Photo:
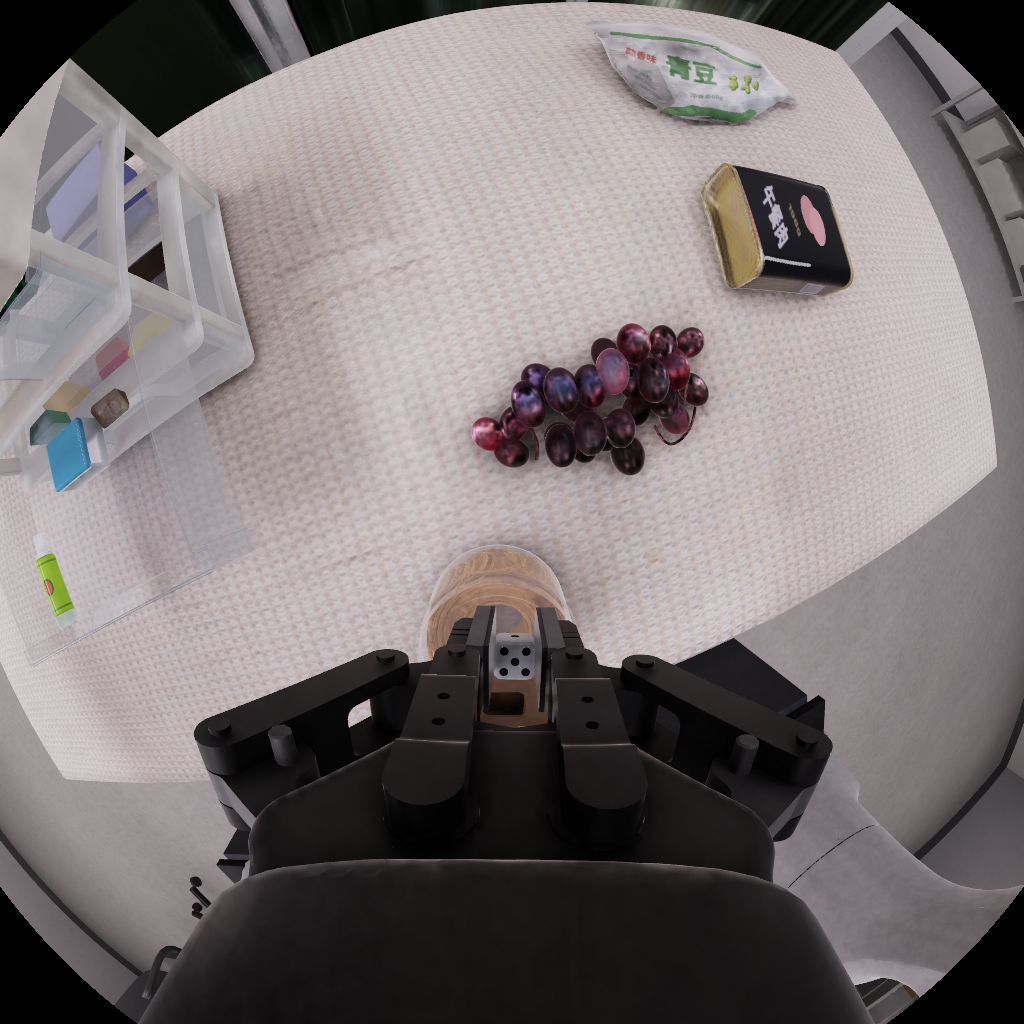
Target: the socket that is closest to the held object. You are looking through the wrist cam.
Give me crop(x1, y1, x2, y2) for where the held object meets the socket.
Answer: crop(440, 610, 580, 750)
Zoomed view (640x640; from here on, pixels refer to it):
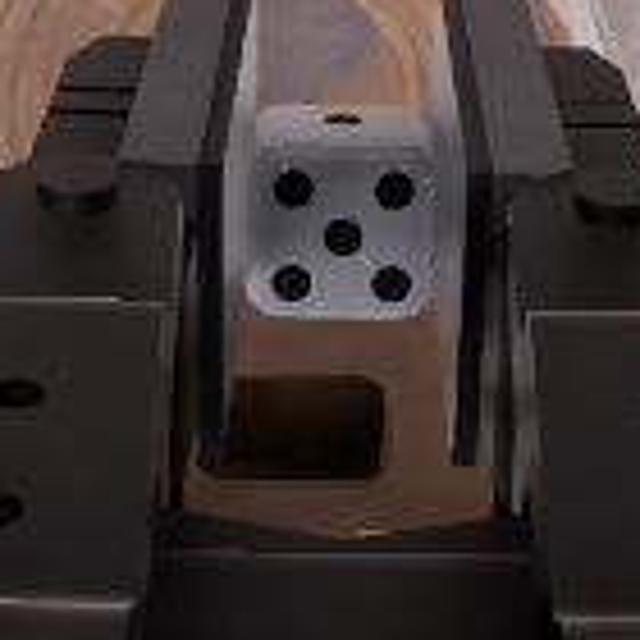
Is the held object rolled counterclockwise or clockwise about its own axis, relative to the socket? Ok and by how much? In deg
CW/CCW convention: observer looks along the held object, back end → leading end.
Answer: Clockwise, 2.2 deg
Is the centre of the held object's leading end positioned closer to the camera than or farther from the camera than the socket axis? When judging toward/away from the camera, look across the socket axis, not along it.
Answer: Farther
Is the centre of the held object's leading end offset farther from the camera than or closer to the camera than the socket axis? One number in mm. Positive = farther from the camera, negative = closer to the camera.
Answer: 4.4
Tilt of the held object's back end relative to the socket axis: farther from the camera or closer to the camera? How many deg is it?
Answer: Farther, 9.6 deg
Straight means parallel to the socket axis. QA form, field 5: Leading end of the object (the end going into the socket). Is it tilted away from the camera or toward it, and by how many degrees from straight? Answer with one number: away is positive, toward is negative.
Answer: -9.6°
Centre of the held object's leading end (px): (337, 296)
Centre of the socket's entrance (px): (292, 425)
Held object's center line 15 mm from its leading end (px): (341, 123)
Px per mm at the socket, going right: 12.2
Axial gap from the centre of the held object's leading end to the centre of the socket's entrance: 10.2 mm
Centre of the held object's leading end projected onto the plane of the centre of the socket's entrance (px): (334, 399)
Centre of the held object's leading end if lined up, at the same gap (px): (294, 321)
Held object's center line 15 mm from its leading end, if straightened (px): (340, 133)
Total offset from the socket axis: 5.6 mm
